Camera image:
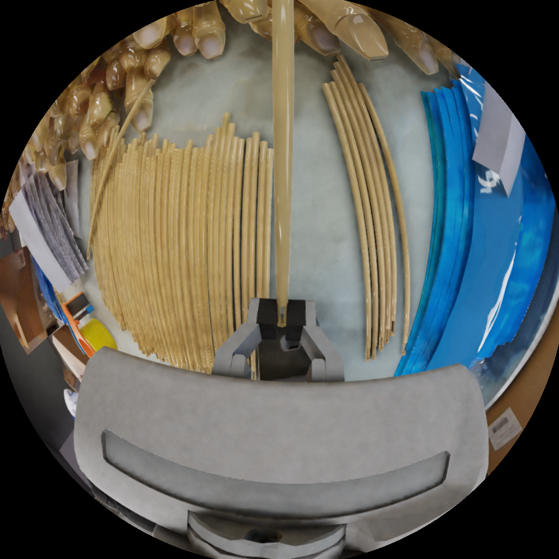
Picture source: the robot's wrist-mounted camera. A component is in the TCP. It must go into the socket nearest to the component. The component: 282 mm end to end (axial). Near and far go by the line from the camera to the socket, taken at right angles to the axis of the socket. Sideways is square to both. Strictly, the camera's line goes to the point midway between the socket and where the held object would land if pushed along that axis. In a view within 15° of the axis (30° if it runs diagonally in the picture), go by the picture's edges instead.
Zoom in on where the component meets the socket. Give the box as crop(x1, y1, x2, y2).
crop(230, 280, 330, 380)
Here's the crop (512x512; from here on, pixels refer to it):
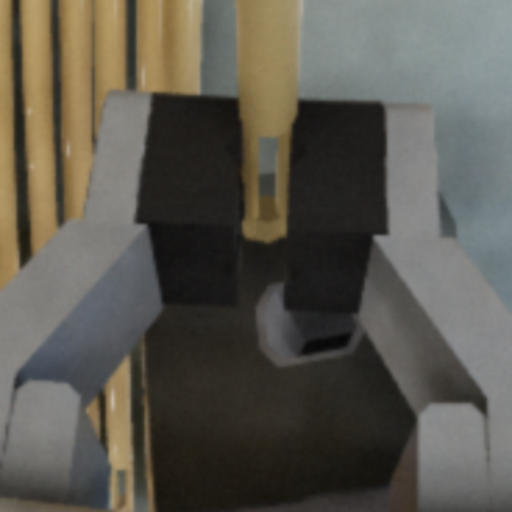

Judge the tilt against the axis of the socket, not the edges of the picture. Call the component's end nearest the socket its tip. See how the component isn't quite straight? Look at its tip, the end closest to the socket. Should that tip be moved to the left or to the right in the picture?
Right

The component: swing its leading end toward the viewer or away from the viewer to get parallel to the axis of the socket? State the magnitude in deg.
1° away

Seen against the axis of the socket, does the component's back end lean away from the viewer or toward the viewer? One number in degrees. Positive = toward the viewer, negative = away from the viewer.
-1

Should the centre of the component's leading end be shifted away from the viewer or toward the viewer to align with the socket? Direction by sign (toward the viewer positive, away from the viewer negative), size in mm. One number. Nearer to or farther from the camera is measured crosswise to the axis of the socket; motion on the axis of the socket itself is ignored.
6.5

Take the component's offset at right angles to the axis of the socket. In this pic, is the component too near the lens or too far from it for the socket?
Too far
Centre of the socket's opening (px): (309, 318)
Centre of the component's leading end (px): (266, 229)
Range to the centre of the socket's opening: 13.2 cm
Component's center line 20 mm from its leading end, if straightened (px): (223, 149)
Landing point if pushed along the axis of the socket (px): (292, 276)
